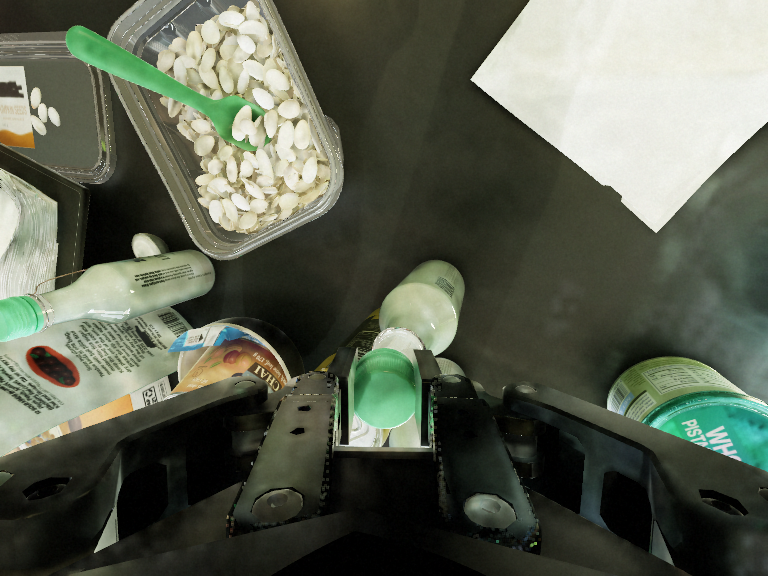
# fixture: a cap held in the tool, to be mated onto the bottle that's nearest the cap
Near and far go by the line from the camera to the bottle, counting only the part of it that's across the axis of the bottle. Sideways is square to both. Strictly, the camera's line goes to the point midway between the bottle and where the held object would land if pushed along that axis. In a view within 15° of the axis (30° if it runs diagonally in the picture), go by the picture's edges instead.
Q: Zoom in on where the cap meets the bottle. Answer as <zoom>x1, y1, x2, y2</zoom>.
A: <zoom>330, 310, 450, 430</zoom>
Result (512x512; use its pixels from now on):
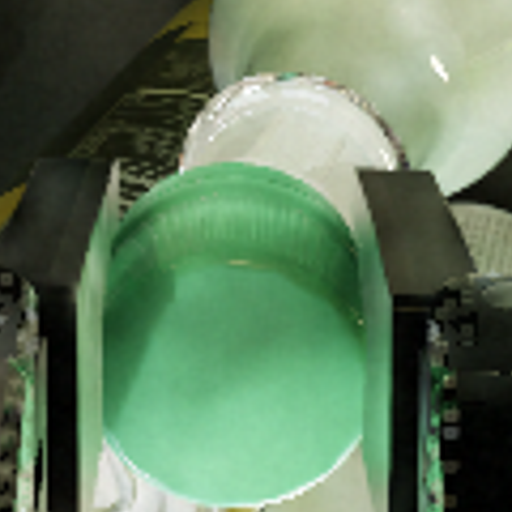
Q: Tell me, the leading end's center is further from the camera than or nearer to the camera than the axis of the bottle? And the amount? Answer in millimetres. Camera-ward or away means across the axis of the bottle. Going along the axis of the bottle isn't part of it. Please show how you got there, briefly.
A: Leading end at (233, 281), bottle at (257, 252)
Gap along the axis ≈ 9.7 mm
Pushed straight on, it lands at (258, 237)
Its miss has a component of 13.0 px nearer to the camera
Scale that way ≈ 8.69 px/mm
Offset = 13.0 / 8.69 = 1.5 mm
=> Nearer, 1.5 mm
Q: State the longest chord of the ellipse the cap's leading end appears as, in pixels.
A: 260 px
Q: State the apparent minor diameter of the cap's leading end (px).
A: 234 px
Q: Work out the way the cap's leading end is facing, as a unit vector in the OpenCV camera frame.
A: [0.01, -0.26, 0.97]
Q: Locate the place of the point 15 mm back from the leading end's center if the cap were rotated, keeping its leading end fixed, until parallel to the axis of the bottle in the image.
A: (188, 359)
